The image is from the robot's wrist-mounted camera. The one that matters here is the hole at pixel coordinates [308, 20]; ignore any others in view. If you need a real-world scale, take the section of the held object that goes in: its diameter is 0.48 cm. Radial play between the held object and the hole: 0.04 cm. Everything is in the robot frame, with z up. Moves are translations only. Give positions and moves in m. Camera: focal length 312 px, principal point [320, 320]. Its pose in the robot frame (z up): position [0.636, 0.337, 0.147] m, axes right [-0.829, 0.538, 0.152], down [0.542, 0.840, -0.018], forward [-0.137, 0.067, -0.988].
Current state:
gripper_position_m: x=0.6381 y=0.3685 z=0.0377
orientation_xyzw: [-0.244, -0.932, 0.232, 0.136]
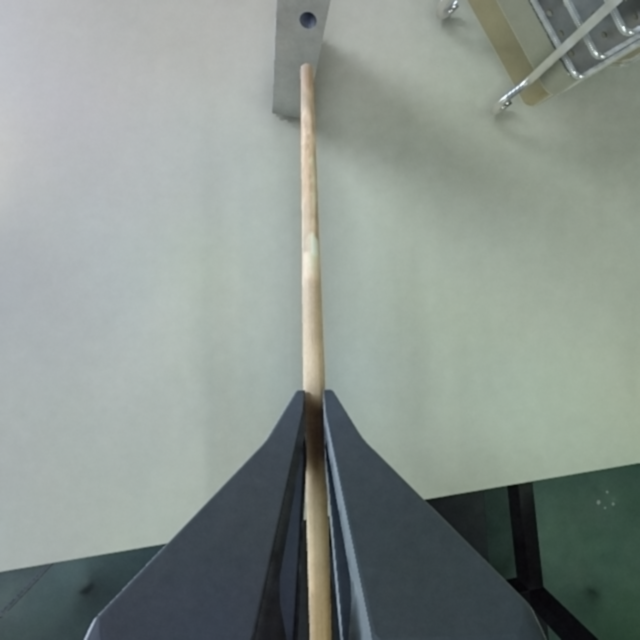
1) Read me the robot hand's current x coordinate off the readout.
0.6381
